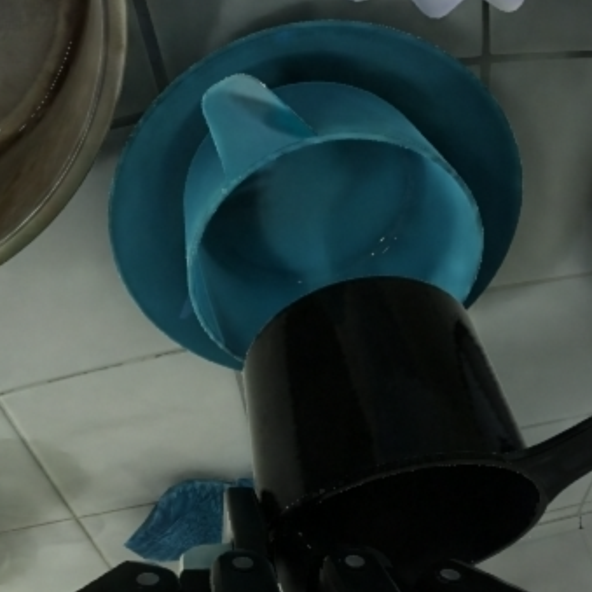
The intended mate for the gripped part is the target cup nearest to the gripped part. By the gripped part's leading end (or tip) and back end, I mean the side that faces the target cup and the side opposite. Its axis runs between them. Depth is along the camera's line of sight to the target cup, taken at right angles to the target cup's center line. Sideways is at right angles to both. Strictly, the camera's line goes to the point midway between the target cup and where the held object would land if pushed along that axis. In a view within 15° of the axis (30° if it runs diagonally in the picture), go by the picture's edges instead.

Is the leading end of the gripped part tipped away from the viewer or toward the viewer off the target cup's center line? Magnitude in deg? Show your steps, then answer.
Leading end at [358, 354]
50 mm back along its center line: [397, 502]
If it were straight, that would be at [403, 493]
The difference has a component of 7.9 px away from the viewer
At about 1.95 px/mm, that's 7.9 / 1.95 = 4.1 mm
Its back end leans asin(4.1 / 50) = 5° that way, so its leading end points toward the viewer
Answer: Toward, 5°
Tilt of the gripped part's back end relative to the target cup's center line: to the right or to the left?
Left
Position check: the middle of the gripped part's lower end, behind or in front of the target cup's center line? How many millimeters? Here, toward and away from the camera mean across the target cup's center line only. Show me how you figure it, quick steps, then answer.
Leading end at [358, 354], target cup at [342, 271]
Gap along the axis ≈ 21.8 mm
Pushed straight in, it lands at [341, 307]
Its miss has a component of 33.2 px away from the viewer
Scale that way ≈ 2.37 px/mm
Offset = 33.2 / 2.37 = 14.0 mm
Answer: Behind, 14.0 mm
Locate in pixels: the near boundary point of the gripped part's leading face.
[328, 279]
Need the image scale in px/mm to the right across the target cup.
3.2
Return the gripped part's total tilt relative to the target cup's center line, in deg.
5°
